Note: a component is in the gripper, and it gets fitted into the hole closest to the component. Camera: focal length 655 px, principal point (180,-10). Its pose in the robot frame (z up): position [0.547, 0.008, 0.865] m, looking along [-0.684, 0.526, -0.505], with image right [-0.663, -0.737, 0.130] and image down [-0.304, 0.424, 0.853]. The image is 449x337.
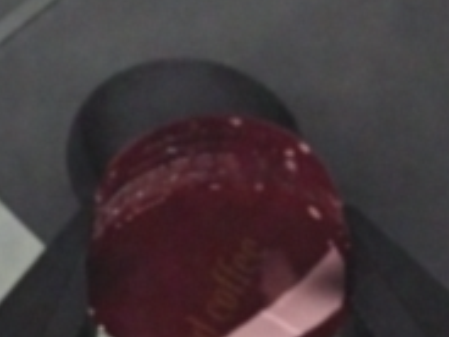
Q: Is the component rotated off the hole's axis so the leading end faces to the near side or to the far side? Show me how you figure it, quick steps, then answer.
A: Leading end at (215,208)
10 mm back along its center line: (218,256)
If it were straight, that would be at (212,253)
The difference has a component of 2.2 px to the far side
At about 5.46 px/mm, that's 2.2 / 5.46 = 0.4 mm
Its back end leans asin(0.4 / 10) = 2° that way, so its leading end points to the near side
Answer: Near side
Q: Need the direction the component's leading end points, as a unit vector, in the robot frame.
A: [-0.52, 0.32, -0.79]
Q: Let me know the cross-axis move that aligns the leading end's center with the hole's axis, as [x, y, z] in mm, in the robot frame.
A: [3.3, 4.9, -0.8]
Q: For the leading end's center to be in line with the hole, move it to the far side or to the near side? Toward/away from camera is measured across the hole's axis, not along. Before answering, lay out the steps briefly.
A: Leading end at (215,208), hole at (185,167)
Gap along the axis ≈ 11.4 mm
Pushed straight in, it lands at (218,166)
Its miss has a component of 5.2 px to the near side
Scale that way ≈ 4.76 px/mm
Offset = 5.2 / 4.76 = 1.1 mm
Answer: Far side
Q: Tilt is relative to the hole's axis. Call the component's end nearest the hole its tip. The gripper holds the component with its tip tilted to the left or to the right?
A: The tip is tilted to the left.
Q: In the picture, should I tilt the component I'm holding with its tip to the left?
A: No
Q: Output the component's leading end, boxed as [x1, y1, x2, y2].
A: [97, 108, 334, 296]
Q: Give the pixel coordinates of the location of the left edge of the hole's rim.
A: (65,152)
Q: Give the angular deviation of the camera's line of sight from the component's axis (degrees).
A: 41
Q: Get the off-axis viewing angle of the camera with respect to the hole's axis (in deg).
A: 35
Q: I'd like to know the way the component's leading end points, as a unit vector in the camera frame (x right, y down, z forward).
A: [0.01, -0.39, 0.92]
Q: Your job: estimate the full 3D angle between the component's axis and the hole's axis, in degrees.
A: 6
